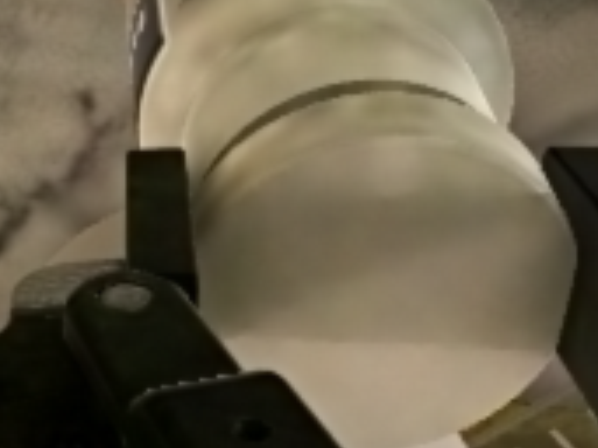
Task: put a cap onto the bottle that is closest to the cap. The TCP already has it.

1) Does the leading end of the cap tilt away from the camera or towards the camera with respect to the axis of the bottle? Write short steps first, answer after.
If it were straight, the cap would be seen about 38° from end-on
It's seen about 37° from end-on
Its tail end leans 38 - 37 = 1° towards the camera, so its leading end points away from the camera
=> Away
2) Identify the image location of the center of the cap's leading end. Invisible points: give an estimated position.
(362, 259)
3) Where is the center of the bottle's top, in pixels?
(354, 224)
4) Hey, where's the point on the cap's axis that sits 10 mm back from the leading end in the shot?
(376, 308)
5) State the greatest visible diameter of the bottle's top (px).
336 px
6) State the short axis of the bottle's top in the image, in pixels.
261 px
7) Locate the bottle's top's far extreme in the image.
(388, 344)
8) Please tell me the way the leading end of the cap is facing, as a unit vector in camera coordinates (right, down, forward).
[-0.01, -0.58, 0.82]
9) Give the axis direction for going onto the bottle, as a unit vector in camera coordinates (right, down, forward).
[-0.01, -0.60, 0.80]
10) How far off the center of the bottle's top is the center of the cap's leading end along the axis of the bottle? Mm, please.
3.3 mm
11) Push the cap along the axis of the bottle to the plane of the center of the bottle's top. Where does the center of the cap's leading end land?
(358, 243)
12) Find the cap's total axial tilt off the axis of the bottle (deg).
2°
